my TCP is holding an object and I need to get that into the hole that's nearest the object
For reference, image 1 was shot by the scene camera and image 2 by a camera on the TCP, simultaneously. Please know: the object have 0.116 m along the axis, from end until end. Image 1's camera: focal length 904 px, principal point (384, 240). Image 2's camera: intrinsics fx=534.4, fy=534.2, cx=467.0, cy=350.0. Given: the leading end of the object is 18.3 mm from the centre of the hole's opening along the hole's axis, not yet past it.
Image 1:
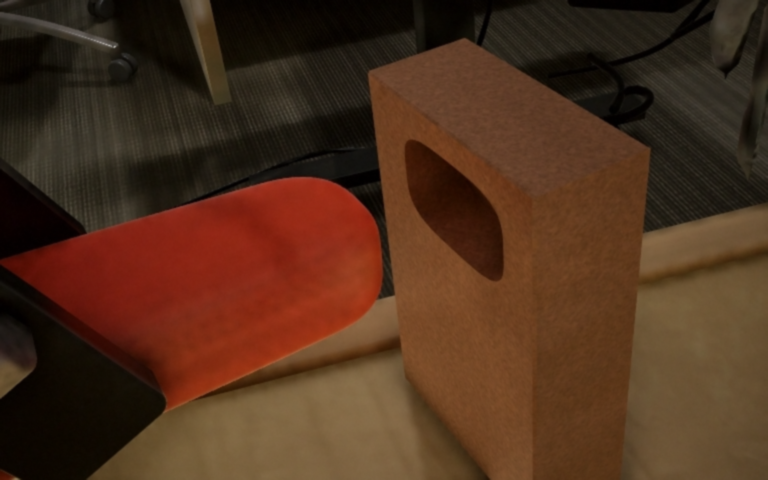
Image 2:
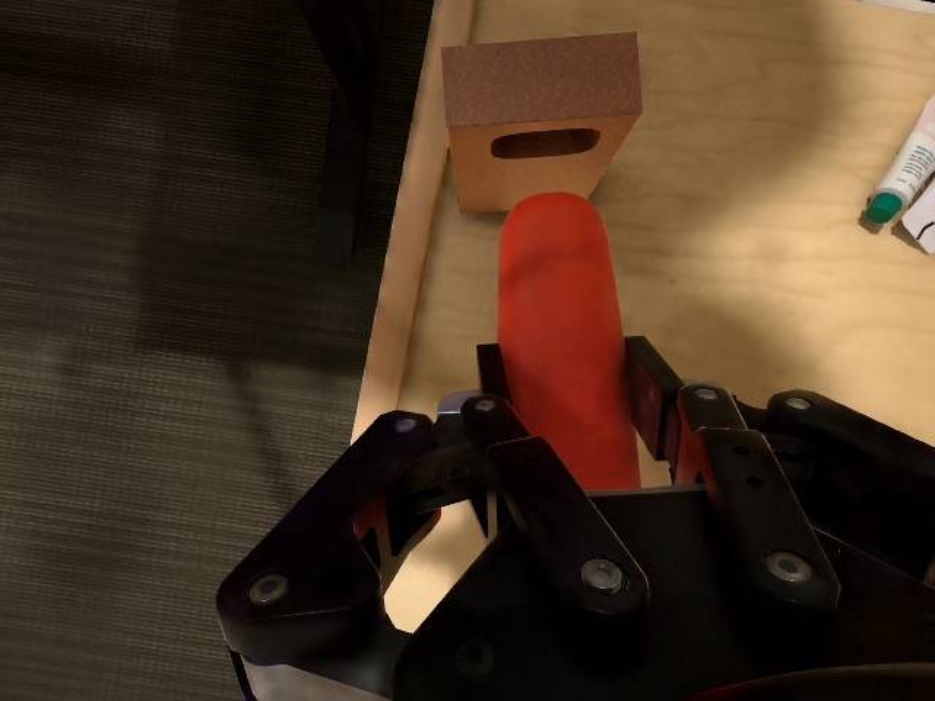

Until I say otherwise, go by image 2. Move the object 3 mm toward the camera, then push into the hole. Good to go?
Not yet. That move goes the wrong way. Tilt the object's rear end 3° away from the camera, pivoting on its leading end. Move the object 3 mm away from the camera. Then push it straight in.
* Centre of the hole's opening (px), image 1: (451, 208)
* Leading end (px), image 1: (367, 230)
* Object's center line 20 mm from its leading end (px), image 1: (269, 265)
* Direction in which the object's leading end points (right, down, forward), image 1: [0.88, -0.32, 0.36]
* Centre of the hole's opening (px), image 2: (544, 144)
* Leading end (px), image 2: (548, 197)
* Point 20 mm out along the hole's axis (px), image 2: (548, 204)
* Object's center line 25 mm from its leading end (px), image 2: (553, 273)
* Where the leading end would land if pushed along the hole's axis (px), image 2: (544, 141)
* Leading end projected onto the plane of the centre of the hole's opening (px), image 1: (449, 196)
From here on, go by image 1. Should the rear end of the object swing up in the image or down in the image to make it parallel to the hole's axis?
Down
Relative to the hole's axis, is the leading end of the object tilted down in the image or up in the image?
Down
